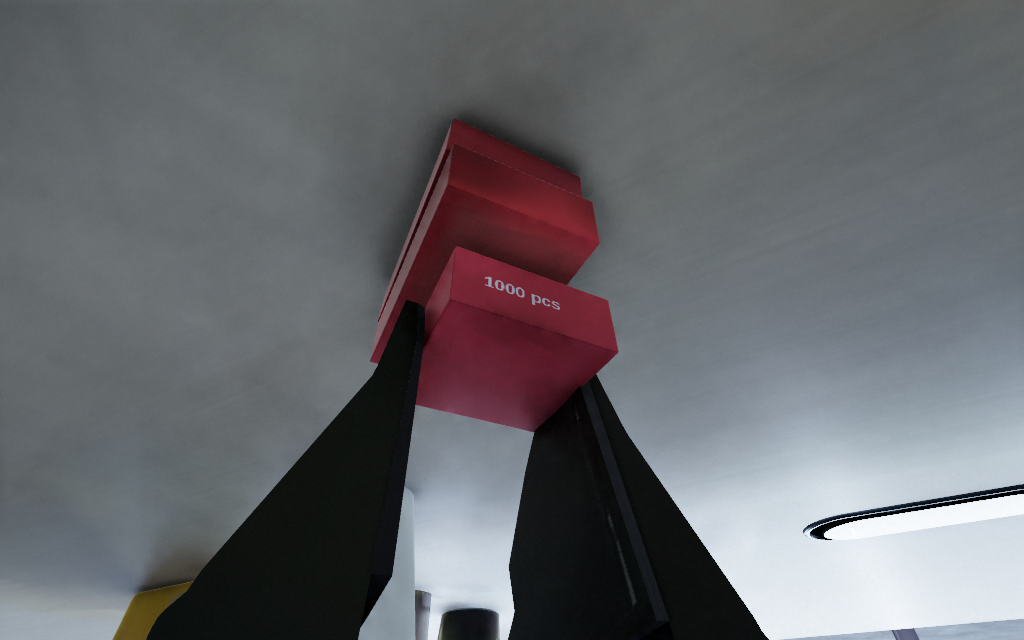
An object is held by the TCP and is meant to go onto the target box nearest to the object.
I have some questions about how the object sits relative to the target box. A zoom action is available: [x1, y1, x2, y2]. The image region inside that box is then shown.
[260, 0, 730, 470]
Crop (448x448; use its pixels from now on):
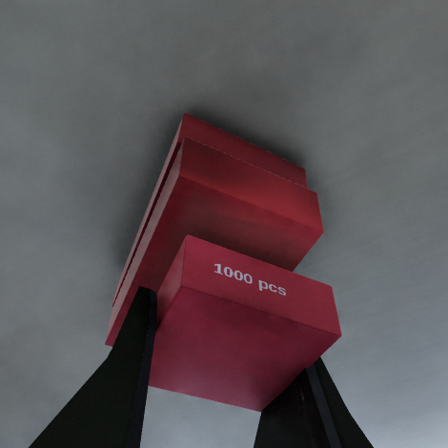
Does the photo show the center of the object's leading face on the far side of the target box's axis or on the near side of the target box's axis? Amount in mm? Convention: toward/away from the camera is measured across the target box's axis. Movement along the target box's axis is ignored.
4 mm to the near side
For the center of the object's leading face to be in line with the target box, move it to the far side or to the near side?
Far side
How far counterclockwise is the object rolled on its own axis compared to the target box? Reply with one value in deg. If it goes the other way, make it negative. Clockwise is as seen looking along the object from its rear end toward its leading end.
0.2
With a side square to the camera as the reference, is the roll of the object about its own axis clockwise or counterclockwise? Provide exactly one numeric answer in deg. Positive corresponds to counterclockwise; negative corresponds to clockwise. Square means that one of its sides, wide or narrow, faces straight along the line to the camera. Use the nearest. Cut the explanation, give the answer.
-24.5
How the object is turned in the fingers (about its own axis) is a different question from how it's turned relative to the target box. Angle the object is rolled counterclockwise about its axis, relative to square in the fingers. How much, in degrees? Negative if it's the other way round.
-0.1
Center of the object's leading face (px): x=229, y=310
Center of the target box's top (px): x=199, y=296
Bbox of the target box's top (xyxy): [103, 172, 325, 373]
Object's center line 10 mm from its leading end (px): x=228, y=339
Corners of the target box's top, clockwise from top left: x=179, y=172, x=325, y=232, x=212, y=373, x=103, y=345
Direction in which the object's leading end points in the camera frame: [-0.01, -0.74, 0.67]
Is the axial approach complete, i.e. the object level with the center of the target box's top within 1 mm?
No
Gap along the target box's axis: 9 mm
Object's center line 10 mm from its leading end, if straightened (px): x=229, y=339
